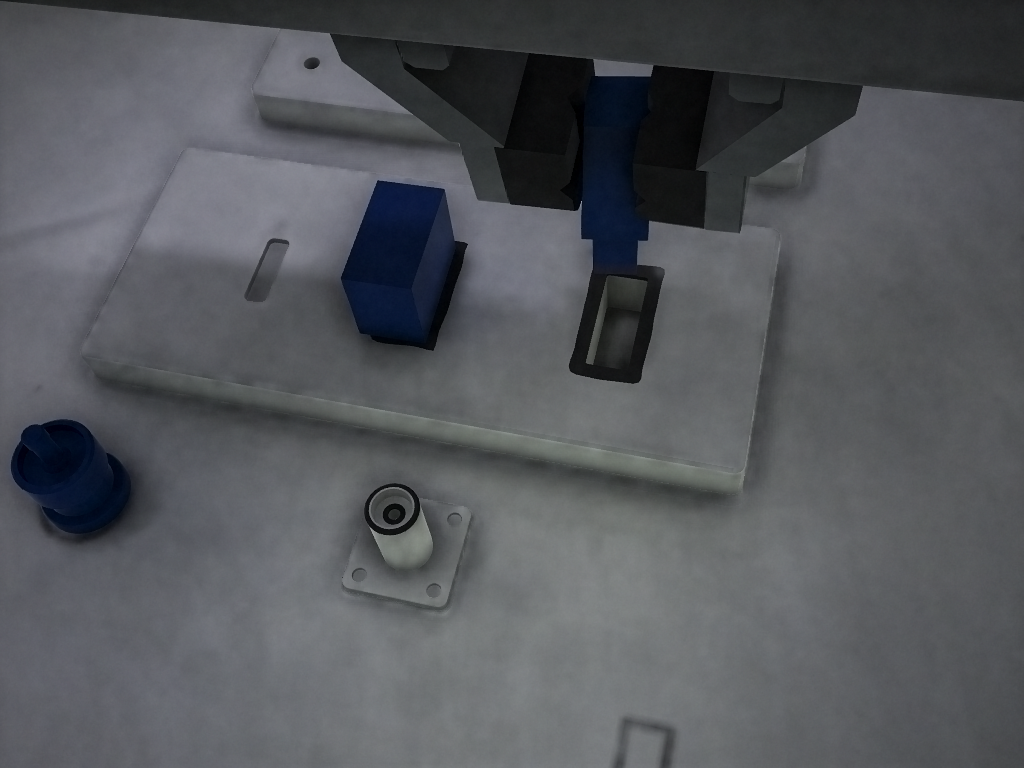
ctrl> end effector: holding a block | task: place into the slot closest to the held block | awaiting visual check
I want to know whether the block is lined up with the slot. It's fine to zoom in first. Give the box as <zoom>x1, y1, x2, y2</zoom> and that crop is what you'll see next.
<zoom>430, 0, 880, 450</zoom>
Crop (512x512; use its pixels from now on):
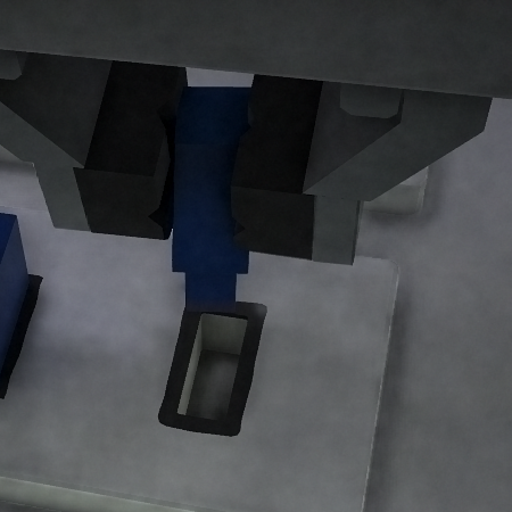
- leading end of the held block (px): (213, 258)
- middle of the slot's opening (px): (213, 363)
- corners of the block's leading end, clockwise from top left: (192, 207), (239, 208), (235, 312), (185, 311)
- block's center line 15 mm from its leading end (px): (213, 180)
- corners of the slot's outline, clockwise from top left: (201, 308), (249, 315), (225, 422), (175, 413)
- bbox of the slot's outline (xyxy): [175, 308, 249, 422]
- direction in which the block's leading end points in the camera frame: [0.08, 0.54, 0.84]
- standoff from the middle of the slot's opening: 22.6 mm
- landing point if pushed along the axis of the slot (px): (212, 353)

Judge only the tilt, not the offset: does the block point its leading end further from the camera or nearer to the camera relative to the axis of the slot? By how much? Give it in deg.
1.5° nearer

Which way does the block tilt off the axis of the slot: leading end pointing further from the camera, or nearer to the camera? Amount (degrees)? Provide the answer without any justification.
1.5° nearer

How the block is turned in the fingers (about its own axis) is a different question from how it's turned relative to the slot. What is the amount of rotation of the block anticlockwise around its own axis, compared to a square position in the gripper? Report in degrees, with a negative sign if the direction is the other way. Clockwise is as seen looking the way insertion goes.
8.7

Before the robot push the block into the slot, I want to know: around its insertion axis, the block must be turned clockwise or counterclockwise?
Clockwise

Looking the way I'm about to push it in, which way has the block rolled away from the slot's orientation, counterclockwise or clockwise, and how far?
Counterclockwise, 8.5°.

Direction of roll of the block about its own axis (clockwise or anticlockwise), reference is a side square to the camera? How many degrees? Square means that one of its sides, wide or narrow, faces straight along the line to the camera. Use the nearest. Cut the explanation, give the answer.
2.1° clockwise

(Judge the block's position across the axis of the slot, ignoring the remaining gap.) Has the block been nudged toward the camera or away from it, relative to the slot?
Away from it

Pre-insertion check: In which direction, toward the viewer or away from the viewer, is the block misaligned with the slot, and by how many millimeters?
Away from the viewer, 1.9 mm
